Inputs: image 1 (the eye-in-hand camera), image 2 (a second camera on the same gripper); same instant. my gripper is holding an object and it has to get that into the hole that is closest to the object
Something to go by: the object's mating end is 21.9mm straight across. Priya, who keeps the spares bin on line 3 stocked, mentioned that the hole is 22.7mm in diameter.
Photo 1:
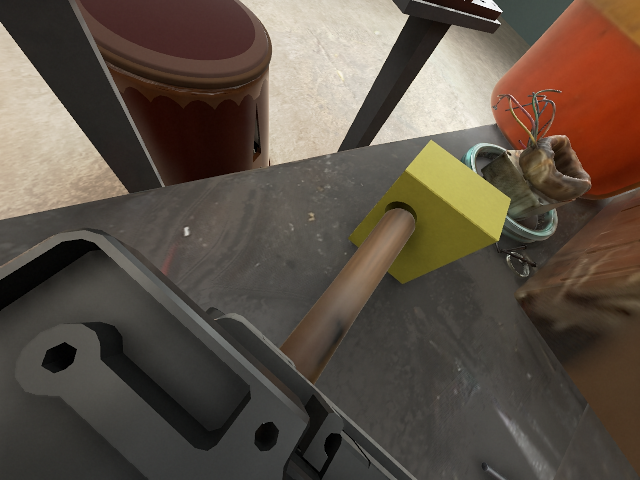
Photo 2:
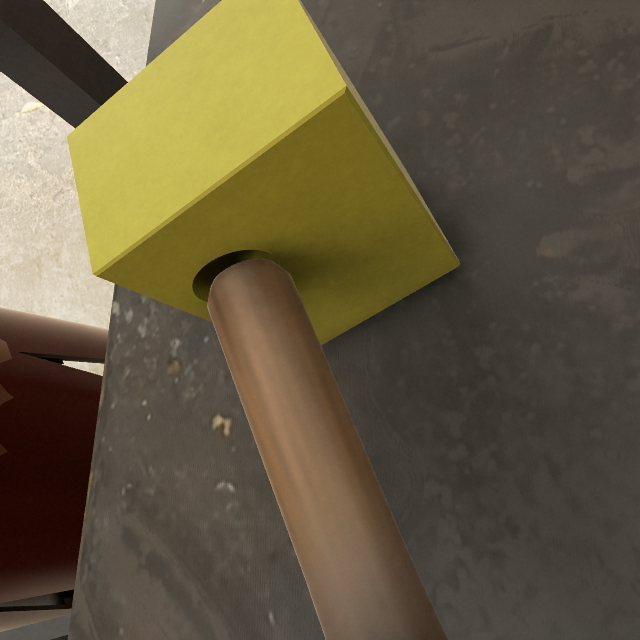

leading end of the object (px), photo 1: (402, 218)
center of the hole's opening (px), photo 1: (400, 215)
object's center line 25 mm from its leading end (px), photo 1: (384, 242)
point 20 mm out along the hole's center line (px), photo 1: (387, 233)
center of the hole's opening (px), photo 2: (237, 278)
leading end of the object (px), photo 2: (244, 277)
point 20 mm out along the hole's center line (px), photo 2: (260, 346)
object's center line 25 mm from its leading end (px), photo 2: (278, 366)
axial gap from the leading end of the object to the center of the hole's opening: 1 mm
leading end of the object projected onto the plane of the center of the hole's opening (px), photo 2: (243, 273)
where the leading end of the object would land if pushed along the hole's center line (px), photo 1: (402, 217)

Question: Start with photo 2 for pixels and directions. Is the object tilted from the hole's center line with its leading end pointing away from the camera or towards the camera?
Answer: towards

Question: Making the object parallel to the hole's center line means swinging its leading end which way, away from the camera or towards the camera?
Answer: away

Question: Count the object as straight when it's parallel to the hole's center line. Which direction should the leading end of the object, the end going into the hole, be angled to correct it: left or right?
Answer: right

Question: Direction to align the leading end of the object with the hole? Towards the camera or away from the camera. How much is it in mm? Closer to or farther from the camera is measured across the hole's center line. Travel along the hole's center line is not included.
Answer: 1 mm away

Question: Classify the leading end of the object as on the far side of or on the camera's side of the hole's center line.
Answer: camera's side

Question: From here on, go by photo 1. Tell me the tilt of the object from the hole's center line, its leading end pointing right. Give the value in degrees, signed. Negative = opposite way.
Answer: 1

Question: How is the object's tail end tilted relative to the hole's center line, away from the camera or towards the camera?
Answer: away

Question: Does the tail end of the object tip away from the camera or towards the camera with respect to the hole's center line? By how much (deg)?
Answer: 4° away
